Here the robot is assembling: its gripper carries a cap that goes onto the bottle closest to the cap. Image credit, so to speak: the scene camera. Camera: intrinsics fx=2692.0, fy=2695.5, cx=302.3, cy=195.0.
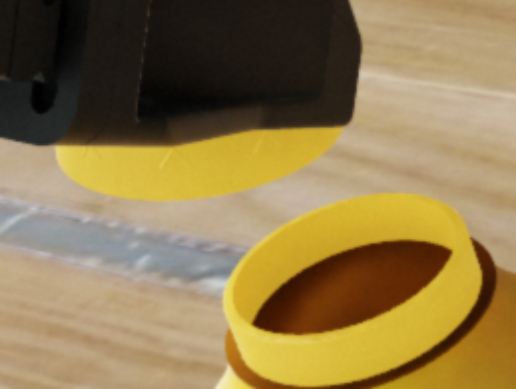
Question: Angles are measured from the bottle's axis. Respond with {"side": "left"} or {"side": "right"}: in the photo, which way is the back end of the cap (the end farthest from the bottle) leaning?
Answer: {"side": "right"}

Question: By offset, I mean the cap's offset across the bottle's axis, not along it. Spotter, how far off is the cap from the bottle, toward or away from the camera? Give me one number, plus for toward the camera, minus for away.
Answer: -9 mm

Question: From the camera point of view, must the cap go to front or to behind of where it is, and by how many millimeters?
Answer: To front, 9 mm

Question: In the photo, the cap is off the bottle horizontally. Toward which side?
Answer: The left side
